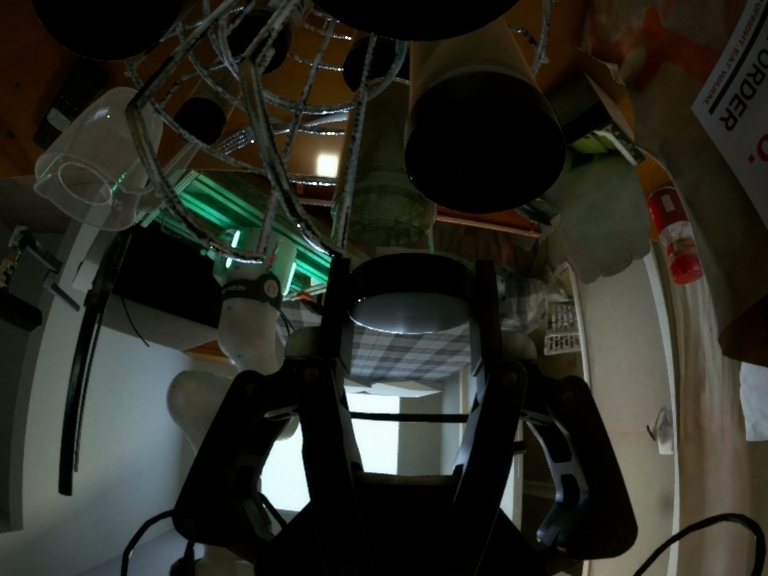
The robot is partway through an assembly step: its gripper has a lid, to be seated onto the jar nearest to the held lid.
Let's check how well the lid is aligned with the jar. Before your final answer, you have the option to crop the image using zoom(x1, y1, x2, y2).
zoom(230, 160, 510, 440)
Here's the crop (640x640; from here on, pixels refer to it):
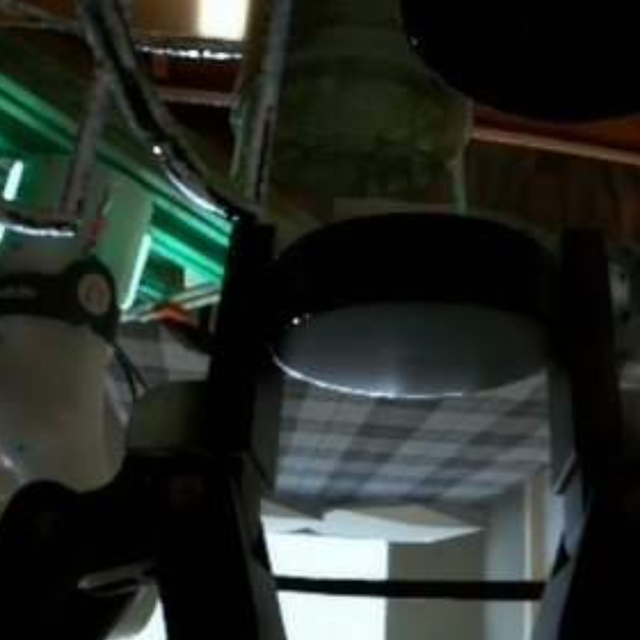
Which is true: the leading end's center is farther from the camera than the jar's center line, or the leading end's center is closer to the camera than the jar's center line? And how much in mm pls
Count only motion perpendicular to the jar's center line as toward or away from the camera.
closer, 1.5 mm
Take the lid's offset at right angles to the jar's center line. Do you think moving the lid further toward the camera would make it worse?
Yes
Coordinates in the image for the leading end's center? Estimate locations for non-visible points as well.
[415, 282]
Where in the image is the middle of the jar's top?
[350, 144]
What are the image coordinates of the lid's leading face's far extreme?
[408, 333]
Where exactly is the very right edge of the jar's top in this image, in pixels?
[457, 147]
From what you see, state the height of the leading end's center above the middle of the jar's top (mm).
26.9 mm
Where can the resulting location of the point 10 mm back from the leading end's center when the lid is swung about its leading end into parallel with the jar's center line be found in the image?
[414, 341]
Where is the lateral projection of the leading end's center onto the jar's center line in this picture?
[343, 283]
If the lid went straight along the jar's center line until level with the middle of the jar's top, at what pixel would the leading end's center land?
[416, 141]
